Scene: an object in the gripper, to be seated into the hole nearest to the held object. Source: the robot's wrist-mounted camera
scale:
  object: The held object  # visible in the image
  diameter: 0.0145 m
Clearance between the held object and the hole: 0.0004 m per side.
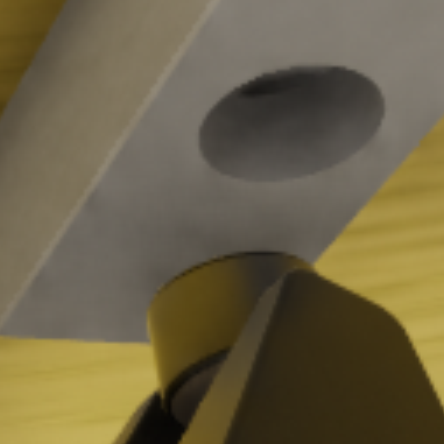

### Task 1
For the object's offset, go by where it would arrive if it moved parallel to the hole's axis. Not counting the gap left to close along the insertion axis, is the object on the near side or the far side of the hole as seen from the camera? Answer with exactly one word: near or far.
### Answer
far
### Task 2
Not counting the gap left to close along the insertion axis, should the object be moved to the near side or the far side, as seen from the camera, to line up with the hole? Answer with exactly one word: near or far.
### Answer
near
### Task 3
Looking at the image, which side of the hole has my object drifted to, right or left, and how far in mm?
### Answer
Left, 8 mm
